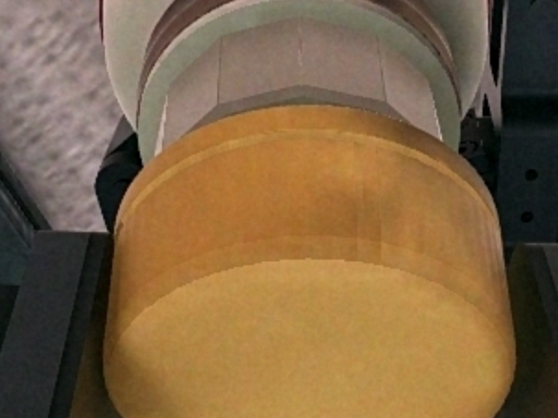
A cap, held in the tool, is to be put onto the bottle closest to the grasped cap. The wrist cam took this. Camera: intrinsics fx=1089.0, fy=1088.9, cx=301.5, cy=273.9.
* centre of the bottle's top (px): [301, 214]
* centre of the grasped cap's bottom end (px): [307, 249]
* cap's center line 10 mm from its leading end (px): [308, 324]
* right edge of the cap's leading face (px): [497, 244]
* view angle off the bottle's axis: 40 degrees
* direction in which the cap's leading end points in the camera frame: [-0.01, -0.76, 0.65]
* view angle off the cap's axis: 48 degrees

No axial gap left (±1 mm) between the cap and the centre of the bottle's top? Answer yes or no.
no
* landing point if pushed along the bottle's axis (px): [305, 202]

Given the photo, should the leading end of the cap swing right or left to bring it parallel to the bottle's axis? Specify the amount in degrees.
left, 1 degree

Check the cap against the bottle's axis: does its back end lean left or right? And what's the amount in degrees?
left, 1 degree

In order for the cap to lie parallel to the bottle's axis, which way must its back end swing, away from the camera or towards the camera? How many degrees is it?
towards, 7 degrees

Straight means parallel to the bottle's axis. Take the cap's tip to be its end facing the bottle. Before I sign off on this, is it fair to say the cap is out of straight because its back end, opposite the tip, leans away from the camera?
Yes

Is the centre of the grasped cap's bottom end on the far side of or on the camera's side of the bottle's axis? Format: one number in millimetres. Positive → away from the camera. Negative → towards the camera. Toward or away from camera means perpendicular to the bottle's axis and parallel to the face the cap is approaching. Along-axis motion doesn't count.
-1.6

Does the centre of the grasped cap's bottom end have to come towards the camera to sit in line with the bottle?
no
